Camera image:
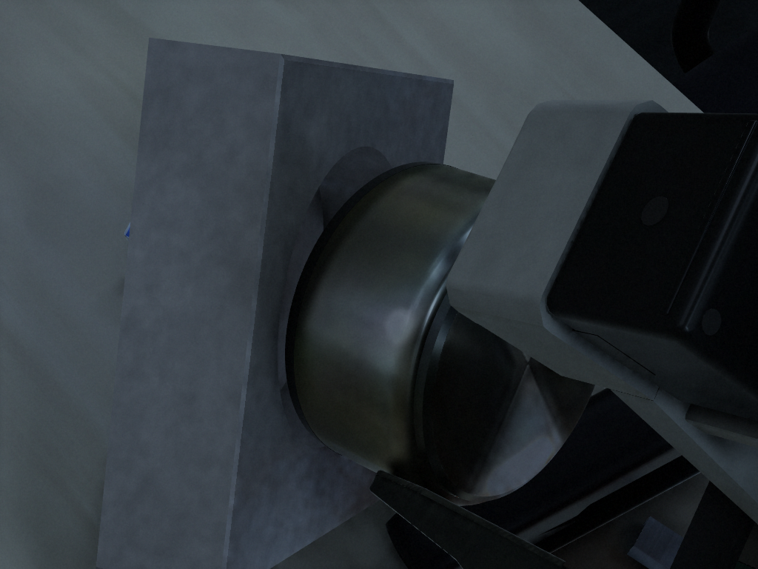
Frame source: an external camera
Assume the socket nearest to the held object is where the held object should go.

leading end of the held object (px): (397, 310)
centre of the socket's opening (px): (346, 297)
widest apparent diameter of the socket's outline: 305 px
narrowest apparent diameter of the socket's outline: 115 px
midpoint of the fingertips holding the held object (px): (459, 331)
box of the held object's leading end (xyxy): [285, 161, 495, 454]
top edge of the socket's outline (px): (375, 148)
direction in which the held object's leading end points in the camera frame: [-0.72, -0.28, 0.64]
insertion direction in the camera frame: [-0.92, -0.17, 0.35]
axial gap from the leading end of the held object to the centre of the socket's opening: 13.5 mm
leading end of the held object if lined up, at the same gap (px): (399, 308)
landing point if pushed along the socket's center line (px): (344, 300)

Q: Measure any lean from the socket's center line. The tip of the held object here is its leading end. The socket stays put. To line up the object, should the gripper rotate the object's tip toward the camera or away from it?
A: Rotate the tip 19° toward the camera.

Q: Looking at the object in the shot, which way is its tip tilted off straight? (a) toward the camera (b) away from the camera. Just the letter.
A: b

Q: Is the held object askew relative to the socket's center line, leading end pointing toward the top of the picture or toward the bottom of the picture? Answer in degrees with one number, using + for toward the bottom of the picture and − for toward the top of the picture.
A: -9

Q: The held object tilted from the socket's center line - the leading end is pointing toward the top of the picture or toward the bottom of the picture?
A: up

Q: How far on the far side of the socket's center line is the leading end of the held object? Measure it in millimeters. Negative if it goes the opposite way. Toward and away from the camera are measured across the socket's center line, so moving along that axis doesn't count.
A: -0.9
